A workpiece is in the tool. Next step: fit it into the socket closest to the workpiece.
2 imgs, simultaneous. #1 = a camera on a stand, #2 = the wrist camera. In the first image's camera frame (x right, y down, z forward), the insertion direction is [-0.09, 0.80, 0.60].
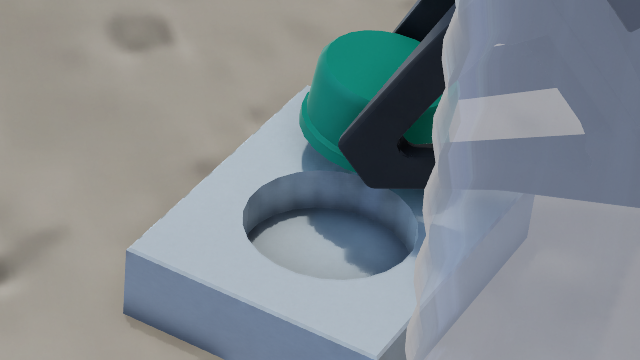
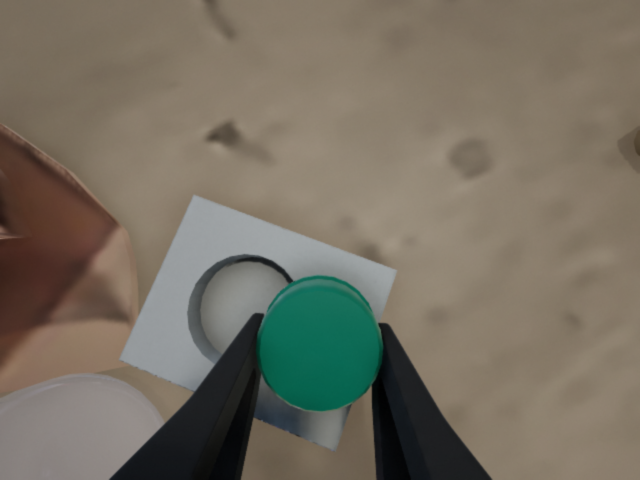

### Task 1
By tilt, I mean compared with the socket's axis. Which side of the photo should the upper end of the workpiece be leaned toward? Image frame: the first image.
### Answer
The left.
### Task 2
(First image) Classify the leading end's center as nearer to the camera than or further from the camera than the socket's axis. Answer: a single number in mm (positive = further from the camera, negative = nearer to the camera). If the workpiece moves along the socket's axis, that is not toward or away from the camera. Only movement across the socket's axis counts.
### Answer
27.2
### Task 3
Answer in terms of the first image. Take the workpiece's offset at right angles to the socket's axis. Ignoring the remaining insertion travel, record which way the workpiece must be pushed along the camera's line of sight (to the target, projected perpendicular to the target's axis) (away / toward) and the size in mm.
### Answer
Toward, 27.2 mm
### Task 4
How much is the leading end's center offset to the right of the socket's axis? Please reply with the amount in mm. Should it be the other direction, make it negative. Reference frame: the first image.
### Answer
7.5
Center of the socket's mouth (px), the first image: (330, 223)
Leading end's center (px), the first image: (373, 132)
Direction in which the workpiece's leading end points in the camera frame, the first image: [-0.22, 0.78, 0.59]
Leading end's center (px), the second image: (319, 330)
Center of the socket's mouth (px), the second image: (244, 311)
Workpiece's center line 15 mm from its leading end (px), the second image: (319, 345)
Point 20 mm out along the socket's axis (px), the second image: (225, 317)
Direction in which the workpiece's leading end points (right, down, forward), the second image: [0.00, 0.02, 1.00]
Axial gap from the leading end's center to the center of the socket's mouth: 8.4 mm
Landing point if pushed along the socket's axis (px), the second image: (320, 326)
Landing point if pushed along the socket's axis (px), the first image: (369, 159)
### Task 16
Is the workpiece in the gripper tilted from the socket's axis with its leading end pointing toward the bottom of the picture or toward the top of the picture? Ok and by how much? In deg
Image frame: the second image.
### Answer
Up, 7.5°
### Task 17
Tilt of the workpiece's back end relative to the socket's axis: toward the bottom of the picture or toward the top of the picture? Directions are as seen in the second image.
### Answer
Down
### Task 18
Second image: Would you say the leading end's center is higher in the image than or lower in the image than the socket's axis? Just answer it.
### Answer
Lower
